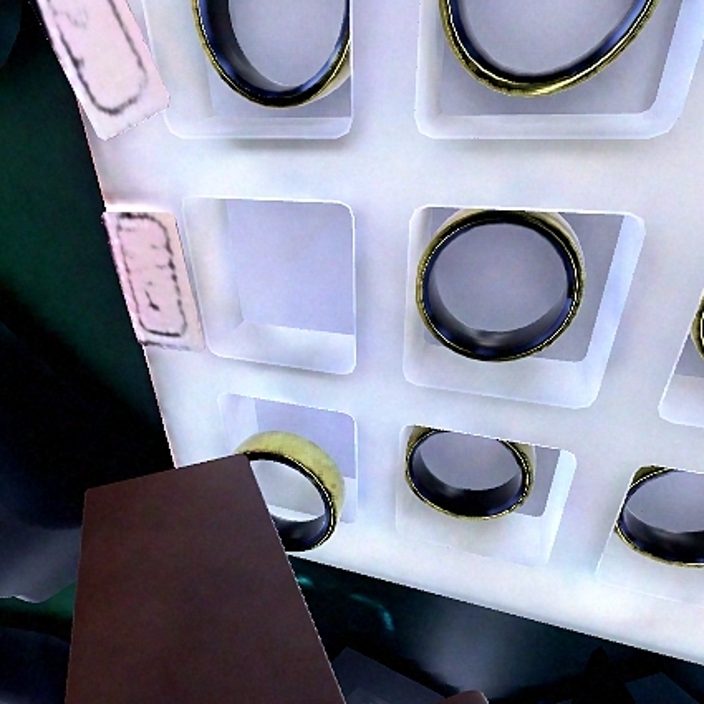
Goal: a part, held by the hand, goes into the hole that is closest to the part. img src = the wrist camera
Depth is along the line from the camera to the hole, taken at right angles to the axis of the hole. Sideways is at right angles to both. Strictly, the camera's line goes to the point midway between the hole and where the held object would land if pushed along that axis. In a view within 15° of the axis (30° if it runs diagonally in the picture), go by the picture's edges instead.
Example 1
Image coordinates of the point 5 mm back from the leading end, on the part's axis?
(278,497)
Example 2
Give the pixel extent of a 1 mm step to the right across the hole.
5.1
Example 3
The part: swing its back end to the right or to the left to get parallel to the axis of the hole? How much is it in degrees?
0°
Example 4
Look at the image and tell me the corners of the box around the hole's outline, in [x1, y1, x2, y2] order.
[217, 392, 356, 524]
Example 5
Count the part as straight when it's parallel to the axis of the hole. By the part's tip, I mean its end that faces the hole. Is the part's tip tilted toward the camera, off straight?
No.
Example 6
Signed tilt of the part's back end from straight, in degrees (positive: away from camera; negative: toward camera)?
-6°
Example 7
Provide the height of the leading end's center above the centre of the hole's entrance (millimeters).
4 mm
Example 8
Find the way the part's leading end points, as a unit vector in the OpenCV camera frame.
[0.30, -0.49, 0.82]
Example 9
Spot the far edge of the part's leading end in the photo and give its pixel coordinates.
(265,517)
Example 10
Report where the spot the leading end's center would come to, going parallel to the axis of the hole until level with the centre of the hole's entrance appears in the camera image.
(296,466)
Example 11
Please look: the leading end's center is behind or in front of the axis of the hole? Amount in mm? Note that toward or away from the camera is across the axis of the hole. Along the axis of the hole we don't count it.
Behind, 1 mm
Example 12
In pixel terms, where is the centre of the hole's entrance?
(289,460)
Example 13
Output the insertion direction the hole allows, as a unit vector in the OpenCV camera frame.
[0.35, -0.55, 0.76]
